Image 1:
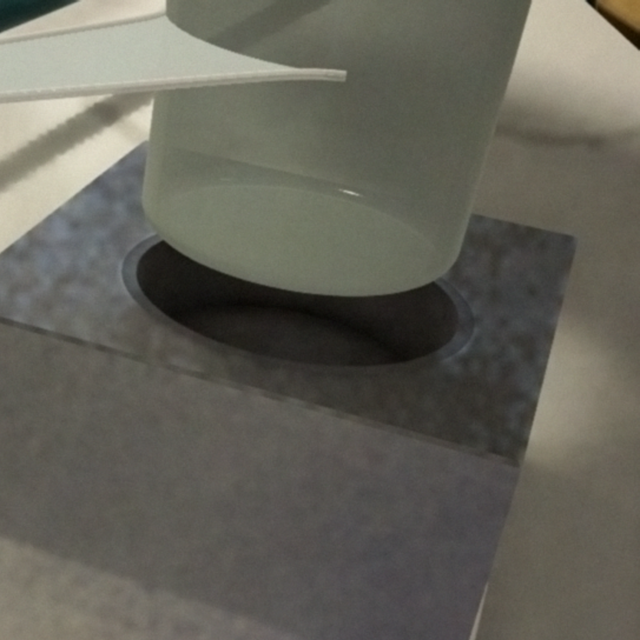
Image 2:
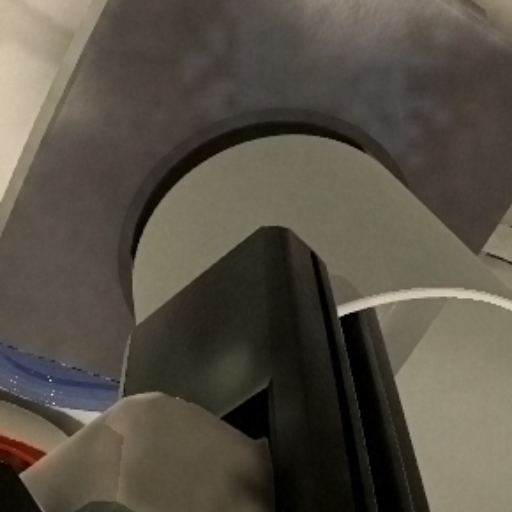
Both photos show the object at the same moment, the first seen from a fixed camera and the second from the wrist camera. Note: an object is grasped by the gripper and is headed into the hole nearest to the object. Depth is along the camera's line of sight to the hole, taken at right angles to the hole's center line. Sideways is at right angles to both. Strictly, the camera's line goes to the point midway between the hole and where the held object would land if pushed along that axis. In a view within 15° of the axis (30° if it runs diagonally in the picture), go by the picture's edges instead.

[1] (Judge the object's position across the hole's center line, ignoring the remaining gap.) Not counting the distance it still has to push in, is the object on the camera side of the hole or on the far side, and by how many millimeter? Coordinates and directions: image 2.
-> On the camera side, 2.2 mm.
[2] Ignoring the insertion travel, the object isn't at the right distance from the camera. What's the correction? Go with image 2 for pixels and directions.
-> Move it farther from the camera.
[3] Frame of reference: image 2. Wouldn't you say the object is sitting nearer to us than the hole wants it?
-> Yes
